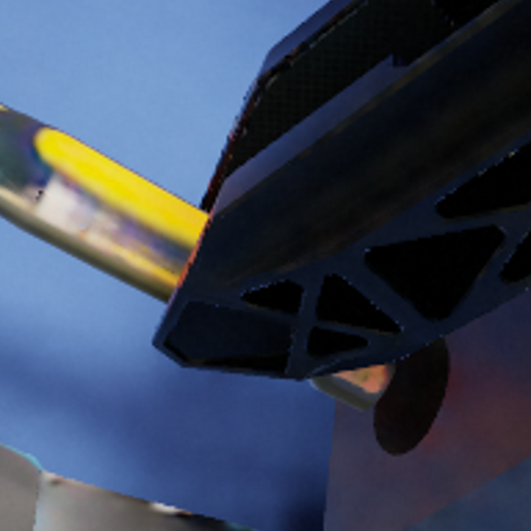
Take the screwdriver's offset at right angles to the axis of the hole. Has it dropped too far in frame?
No
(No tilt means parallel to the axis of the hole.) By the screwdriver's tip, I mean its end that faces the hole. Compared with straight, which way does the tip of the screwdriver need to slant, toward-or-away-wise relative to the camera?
Away from the camera
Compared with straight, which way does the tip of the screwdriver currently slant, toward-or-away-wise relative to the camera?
Toward the camera
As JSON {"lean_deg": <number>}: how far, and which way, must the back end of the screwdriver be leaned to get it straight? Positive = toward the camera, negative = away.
{"lean_deg": 2}
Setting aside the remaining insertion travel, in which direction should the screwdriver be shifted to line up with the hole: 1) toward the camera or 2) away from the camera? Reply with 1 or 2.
2
